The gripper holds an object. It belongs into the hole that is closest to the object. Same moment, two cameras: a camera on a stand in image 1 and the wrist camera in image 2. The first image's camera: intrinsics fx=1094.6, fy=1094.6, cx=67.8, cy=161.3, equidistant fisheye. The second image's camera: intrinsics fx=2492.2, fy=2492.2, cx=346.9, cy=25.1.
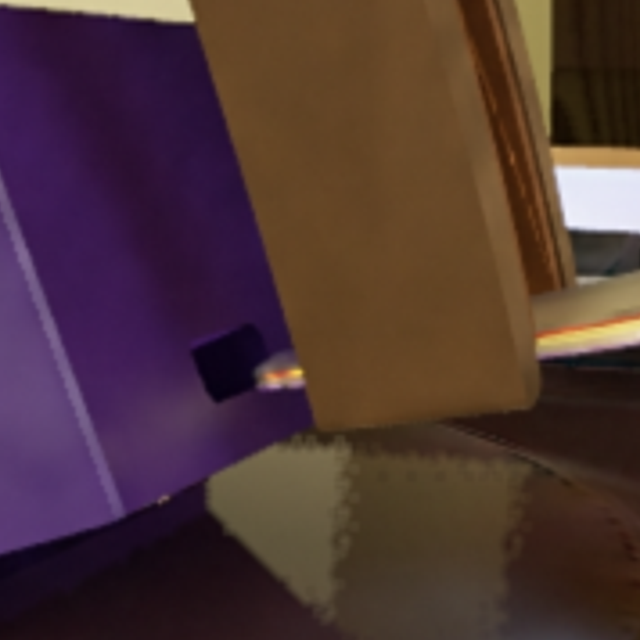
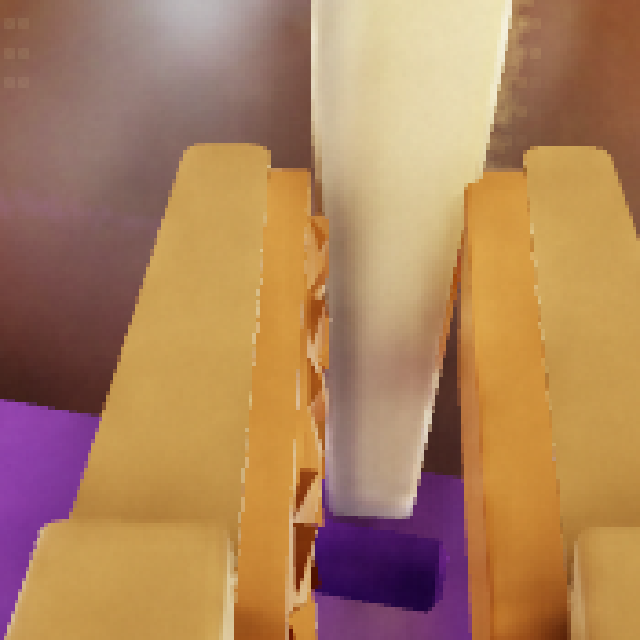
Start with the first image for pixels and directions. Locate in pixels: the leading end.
[269, 370]
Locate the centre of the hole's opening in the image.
[234, 361]
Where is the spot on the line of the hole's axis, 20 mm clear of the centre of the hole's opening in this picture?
[464, 260]
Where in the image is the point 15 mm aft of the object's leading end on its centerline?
[459, 339]
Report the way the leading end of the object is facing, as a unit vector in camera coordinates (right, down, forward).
[-0.74, 0.23, 0.63]
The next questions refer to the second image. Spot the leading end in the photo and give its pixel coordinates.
[369, 507]
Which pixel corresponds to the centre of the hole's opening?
[356, 562]
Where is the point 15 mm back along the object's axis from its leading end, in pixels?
[388, 276]
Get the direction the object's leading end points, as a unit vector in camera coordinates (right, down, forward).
[-0.06, 0.87, 0.48]
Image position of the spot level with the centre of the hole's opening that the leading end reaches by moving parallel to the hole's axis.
[367, 539]
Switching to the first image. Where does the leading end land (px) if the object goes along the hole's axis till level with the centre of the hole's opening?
[240, 382]
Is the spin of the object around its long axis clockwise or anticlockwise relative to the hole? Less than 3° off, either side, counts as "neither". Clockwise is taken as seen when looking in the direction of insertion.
Anticlockwise
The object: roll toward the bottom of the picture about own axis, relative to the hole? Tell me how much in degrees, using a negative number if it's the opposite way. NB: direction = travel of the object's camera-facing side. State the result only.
9
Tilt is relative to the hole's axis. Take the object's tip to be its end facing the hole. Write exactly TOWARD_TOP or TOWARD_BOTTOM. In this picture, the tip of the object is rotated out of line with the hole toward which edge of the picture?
TOWARD_TOP
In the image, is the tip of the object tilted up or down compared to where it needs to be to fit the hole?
up
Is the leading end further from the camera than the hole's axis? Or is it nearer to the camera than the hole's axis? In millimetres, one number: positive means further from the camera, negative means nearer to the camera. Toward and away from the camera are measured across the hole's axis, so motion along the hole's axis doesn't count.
-0.3
